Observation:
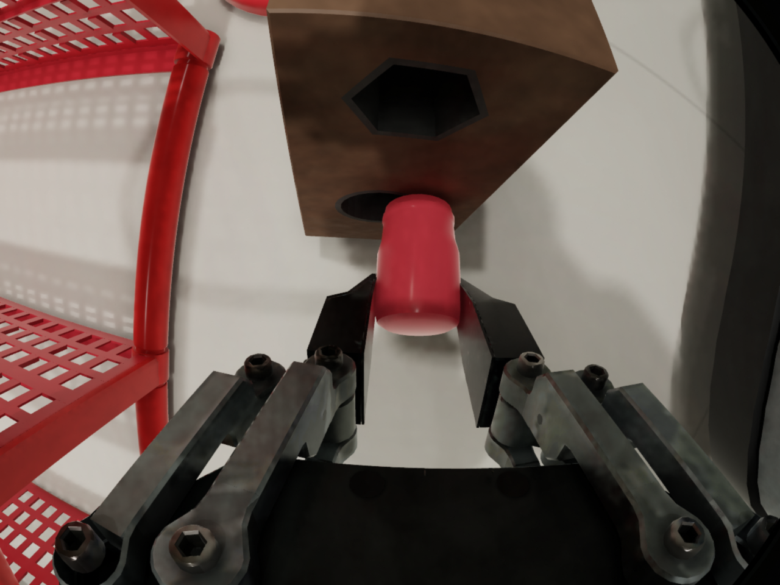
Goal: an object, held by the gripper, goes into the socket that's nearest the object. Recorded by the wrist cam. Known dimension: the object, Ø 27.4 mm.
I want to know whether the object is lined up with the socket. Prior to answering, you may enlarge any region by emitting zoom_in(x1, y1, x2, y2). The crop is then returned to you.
zoom_in(290, 120, 580, 410)
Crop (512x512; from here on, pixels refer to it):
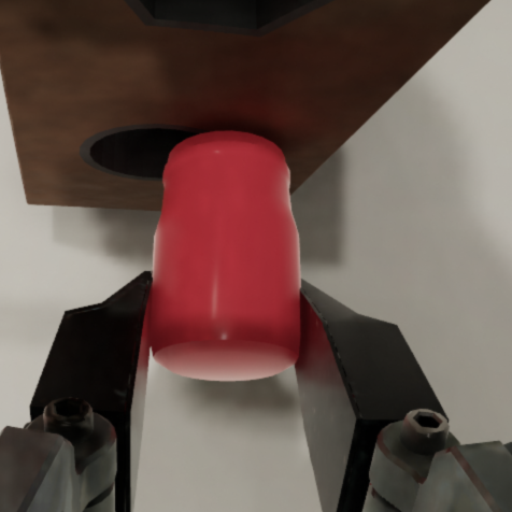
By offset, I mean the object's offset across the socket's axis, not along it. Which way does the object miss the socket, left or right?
right
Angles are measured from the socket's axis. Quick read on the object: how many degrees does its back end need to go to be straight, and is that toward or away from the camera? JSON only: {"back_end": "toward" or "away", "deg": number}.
{"back_end": "away", "deg": 10}
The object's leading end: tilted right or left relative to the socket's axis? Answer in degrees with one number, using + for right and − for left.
0
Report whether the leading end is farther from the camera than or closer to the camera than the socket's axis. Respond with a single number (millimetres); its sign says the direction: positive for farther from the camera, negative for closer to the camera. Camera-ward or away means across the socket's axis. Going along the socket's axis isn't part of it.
-5.0
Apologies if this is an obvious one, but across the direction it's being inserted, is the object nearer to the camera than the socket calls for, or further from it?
nearer
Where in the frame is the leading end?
x=226, y=162
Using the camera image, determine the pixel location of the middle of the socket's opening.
x=158, y=155
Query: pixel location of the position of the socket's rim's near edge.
x=155, y=128
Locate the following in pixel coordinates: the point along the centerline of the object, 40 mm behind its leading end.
x=225, y=357
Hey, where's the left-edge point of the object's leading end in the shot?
x=167, y=161
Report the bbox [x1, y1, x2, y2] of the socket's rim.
[89, 128, 228, 178]
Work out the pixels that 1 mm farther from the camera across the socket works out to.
1.7
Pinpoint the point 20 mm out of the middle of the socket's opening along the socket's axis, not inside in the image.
x=156, y=248
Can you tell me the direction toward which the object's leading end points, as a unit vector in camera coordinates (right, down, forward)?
[0.03, -0.94, 0.33]
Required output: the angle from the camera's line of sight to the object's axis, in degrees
59 deg
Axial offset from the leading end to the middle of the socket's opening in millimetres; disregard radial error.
3.3 mm
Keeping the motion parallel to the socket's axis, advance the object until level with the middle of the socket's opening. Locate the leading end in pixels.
x=226, y=147
